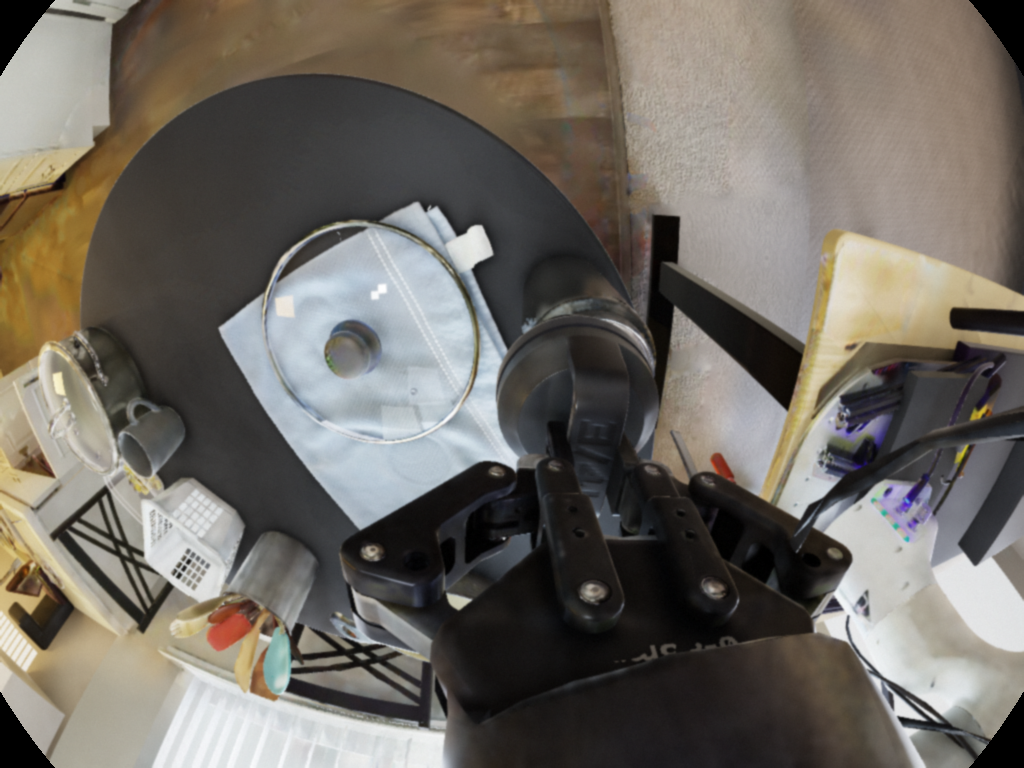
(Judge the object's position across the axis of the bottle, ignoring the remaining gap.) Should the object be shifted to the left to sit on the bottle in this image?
No
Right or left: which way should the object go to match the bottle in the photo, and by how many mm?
Right, 11.4 mm
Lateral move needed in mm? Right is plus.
11.4 mm
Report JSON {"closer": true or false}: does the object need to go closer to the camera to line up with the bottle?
{"closer": false}
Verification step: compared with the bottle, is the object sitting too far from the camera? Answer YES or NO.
NO
